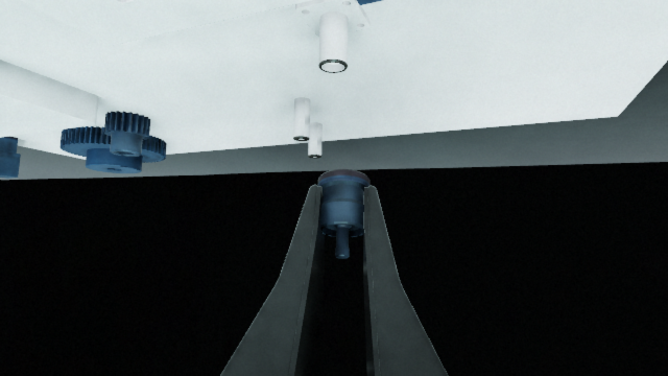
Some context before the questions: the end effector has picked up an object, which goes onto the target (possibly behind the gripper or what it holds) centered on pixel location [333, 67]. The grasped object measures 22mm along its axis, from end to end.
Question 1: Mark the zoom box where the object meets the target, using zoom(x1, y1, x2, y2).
zoom(240, 0, 530, 290)
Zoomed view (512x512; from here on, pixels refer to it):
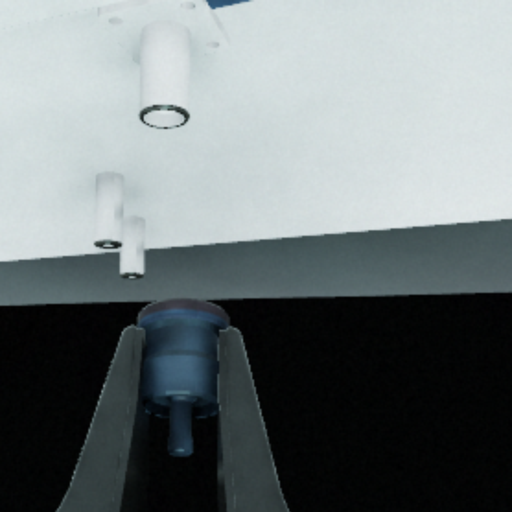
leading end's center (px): (183, 316)
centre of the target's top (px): (164, 119)
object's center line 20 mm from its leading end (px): (180, 442)
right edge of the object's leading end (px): (229, 318)
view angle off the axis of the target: 66.2°
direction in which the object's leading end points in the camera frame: [0.03, -0.92, 0.39]
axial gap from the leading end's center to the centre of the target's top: 33 mm
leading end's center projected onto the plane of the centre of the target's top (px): (186, 115)

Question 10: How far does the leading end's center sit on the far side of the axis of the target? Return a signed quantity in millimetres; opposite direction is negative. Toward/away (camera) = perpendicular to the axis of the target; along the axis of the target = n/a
-2

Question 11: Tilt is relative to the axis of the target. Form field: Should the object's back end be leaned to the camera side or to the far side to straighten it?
The back end should be leaned 15.6° to the far side.

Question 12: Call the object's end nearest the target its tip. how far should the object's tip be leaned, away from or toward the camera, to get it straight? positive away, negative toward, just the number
-15.6°

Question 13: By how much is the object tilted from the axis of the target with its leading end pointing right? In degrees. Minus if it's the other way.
0.7

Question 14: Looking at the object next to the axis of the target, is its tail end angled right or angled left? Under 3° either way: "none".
none
